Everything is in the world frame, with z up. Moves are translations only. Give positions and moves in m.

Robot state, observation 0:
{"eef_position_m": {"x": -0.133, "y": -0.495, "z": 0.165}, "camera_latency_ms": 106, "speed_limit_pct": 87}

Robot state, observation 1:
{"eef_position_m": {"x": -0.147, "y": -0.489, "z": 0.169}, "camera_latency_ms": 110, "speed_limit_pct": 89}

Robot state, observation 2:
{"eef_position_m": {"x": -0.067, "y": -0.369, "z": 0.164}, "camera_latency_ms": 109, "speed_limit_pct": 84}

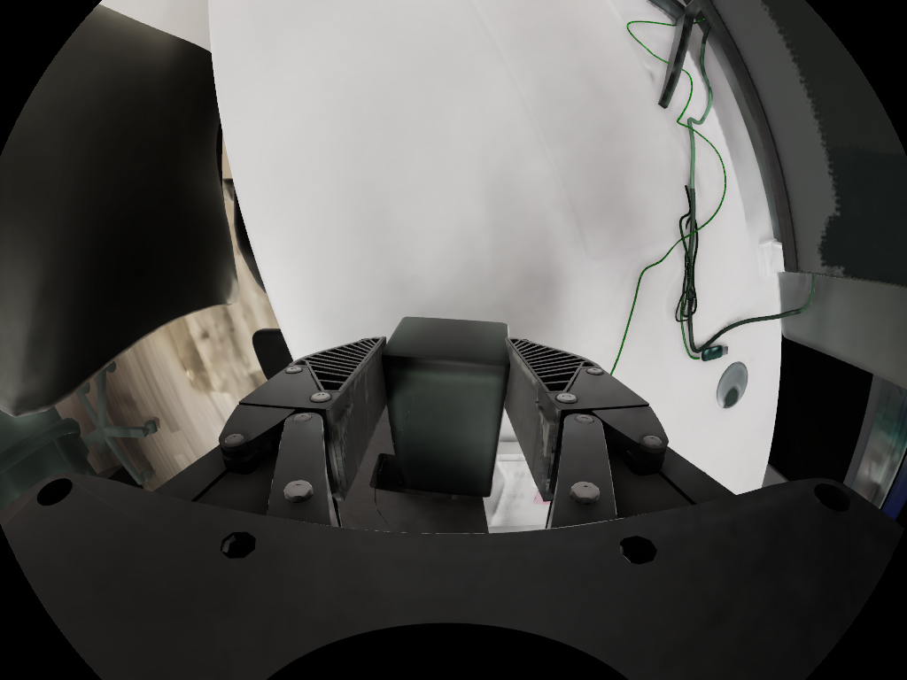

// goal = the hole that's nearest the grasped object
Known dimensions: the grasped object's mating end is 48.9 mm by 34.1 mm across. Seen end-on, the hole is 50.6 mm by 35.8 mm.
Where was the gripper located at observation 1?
{"x": -0.147, "y": -0.489, "z": 0.169}
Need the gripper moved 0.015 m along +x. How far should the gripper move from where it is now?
{"x": 0.015, "y": 0.000, "z": 0.000}
